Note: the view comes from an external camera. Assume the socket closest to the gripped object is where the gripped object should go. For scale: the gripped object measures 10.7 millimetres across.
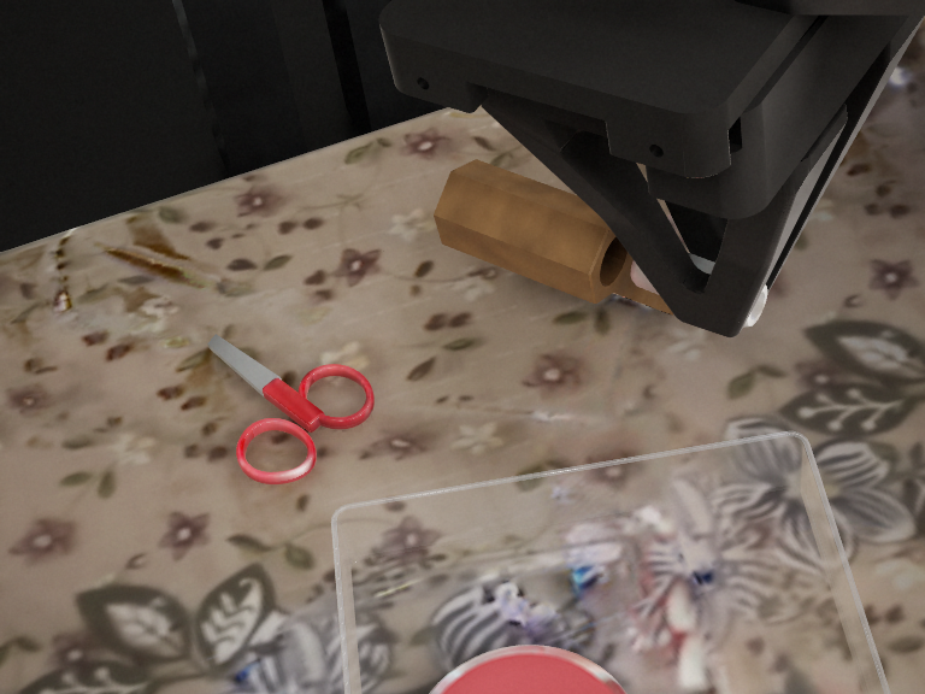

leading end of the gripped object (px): (641, 261)
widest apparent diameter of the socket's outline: 56 px
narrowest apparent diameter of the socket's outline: 21 px
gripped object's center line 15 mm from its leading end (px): (702, 284)
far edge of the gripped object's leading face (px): (649, 264)
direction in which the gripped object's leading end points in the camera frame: [-0.83, -0.36, 0.44]
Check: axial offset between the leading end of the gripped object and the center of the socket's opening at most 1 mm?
no
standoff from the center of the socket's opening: 0.65 cm
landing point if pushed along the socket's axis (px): (615, 251)
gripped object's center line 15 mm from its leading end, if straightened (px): (702, 284)
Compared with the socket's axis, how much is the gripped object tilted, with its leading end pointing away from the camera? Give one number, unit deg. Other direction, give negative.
0
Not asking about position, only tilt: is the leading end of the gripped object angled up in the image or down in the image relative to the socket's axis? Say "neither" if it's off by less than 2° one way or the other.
neither
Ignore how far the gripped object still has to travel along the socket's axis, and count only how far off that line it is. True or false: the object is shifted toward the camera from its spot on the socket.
True
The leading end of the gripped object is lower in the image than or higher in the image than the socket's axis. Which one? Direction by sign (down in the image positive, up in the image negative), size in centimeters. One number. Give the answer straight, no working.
-0.18
